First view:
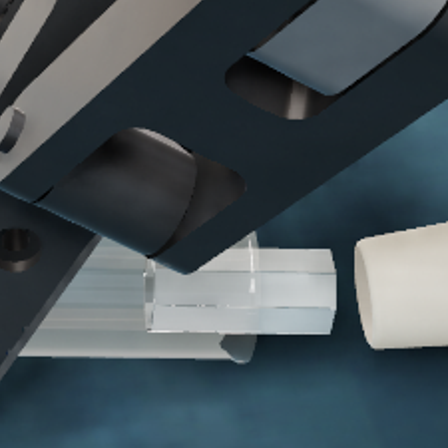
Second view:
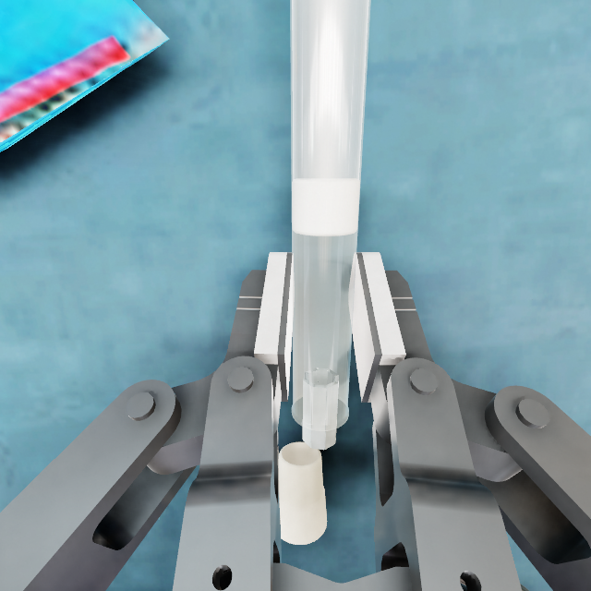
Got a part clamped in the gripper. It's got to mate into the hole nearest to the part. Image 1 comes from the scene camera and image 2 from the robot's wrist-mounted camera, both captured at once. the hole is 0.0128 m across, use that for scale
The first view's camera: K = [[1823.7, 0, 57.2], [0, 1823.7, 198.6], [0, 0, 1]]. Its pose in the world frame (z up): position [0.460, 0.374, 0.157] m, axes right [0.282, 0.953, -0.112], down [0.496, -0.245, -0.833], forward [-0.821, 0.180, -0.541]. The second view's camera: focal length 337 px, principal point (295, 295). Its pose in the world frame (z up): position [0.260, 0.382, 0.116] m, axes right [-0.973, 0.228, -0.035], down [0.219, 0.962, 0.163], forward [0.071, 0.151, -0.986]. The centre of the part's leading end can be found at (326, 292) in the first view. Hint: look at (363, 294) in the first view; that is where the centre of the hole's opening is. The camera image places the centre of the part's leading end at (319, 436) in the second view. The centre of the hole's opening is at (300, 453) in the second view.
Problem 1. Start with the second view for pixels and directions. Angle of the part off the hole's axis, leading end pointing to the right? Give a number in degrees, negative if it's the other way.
0

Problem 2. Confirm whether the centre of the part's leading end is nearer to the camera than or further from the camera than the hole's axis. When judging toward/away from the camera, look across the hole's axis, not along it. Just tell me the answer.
Further

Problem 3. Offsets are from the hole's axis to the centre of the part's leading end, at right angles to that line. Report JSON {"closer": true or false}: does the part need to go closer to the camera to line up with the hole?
{"closer": true}

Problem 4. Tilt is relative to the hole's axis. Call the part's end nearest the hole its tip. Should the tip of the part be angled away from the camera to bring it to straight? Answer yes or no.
no
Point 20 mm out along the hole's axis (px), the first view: (213, 313)
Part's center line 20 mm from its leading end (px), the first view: (181, 289)
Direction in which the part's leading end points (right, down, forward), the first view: [1.00, 0.02, 0.08]
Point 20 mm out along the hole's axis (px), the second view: (300, 398)
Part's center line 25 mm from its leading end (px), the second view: (321, 375)
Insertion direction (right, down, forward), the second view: [-0.01, 0.99, 0.16]
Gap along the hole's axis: 4.0 mm
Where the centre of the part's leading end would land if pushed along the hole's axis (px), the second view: (319, 447)
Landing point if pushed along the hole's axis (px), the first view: (355, 288)
